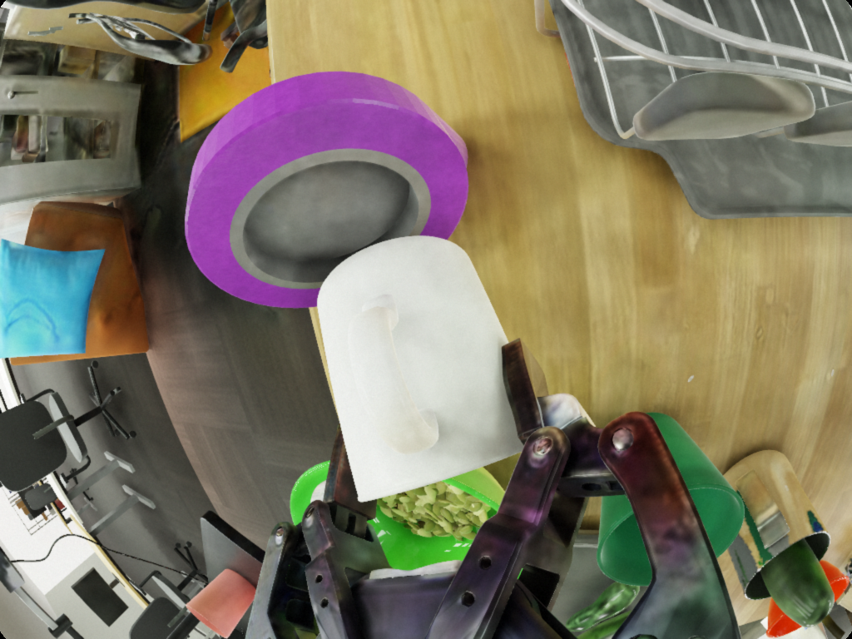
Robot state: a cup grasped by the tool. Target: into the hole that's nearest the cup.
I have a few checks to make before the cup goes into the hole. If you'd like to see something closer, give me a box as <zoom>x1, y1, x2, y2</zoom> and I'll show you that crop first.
<zoom>30, 50, 550, 570</zoom>
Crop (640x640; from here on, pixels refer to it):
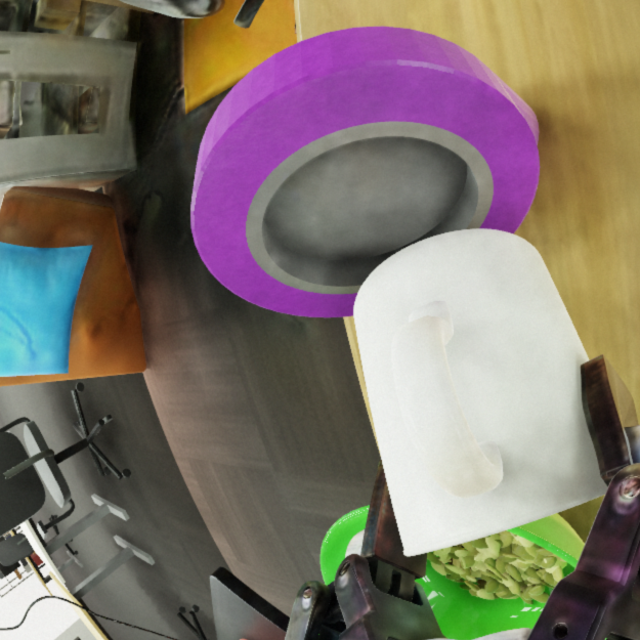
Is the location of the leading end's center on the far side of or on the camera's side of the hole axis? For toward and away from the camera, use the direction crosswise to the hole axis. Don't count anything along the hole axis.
Far side
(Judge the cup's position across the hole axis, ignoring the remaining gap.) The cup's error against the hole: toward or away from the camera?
Away
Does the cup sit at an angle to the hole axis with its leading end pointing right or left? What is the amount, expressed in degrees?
1° right
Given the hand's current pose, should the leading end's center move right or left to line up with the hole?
Left
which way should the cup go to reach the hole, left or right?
left
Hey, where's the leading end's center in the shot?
(446, 282)
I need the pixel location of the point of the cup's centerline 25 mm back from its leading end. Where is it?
(466, 345)
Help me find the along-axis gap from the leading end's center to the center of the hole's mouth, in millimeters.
11.4
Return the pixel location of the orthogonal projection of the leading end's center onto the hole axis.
(379, 250)
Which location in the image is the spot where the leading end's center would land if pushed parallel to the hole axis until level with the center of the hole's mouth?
(437, 257)
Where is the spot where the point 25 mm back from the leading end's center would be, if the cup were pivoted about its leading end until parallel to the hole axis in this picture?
(467, 344)
